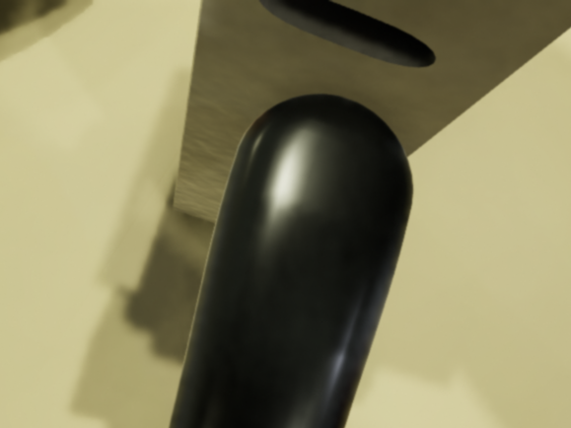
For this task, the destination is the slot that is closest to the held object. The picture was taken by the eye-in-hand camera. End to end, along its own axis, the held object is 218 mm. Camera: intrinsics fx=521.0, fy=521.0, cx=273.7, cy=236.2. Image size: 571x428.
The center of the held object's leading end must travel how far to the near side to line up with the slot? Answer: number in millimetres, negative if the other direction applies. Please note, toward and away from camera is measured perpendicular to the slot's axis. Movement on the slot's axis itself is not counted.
-1
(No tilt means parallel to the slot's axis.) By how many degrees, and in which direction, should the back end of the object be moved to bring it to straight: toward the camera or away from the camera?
5°, toward the camera
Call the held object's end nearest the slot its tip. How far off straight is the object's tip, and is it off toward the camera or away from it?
5°, toward the camera
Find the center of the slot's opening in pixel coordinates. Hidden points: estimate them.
[348, 29]
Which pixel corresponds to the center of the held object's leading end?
[346, 99]
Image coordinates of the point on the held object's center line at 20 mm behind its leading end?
[305, 262]
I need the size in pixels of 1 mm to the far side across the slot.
5.5
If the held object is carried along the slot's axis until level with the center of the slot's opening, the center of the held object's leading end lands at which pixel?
[364, 29]
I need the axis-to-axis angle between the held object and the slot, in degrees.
5 degrees
